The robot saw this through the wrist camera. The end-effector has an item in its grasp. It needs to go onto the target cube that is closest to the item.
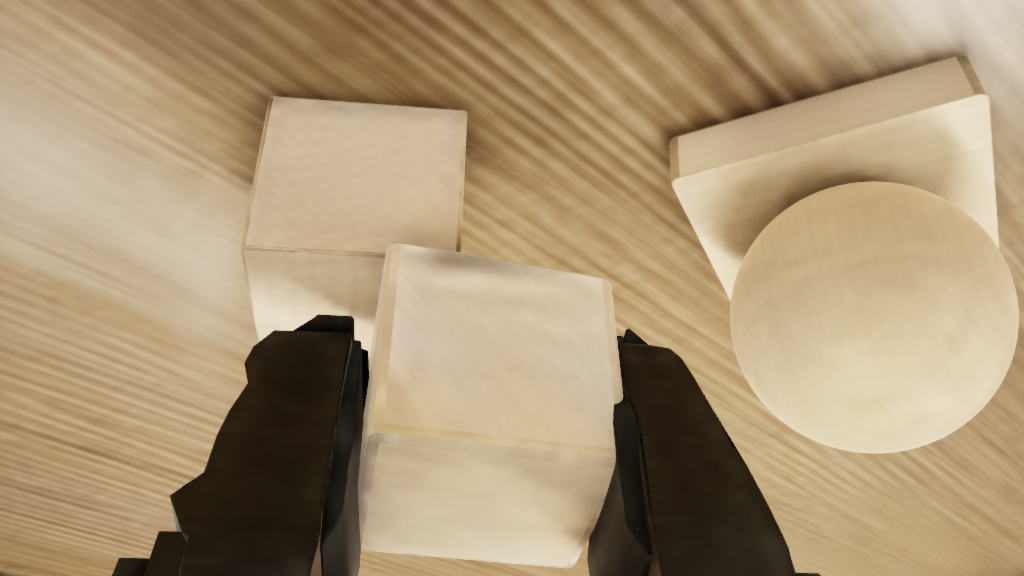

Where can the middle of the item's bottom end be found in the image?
(484, 328)
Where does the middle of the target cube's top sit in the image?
(353, 310)
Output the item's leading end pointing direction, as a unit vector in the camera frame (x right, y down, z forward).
[-0.01, -0.75, 0.66]
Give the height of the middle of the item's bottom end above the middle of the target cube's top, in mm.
6.7 mm
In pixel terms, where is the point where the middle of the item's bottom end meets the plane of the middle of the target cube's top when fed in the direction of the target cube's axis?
(484, 289)
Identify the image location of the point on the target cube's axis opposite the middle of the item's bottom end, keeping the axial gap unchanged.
(349, 348)
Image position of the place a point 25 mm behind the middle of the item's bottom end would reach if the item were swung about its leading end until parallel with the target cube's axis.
(483, 493)
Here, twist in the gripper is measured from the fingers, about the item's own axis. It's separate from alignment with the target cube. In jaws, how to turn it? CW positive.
-9°
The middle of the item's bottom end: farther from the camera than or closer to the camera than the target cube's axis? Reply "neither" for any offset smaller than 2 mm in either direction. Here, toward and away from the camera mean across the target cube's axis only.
closer
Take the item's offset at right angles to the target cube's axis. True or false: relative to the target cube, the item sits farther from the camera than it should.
False
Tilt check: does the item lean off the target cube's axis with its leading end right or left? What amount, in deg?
right, 1°
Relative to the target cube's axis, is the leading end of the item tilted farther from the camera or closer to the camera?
farther
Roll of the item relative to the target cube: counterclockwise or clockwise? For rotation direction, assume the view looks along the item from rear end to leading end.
clockwise
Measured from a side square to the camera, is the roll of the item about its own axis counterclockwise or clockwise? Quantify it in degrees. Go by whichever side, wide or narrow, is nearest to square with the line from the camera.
clockwise, 11°
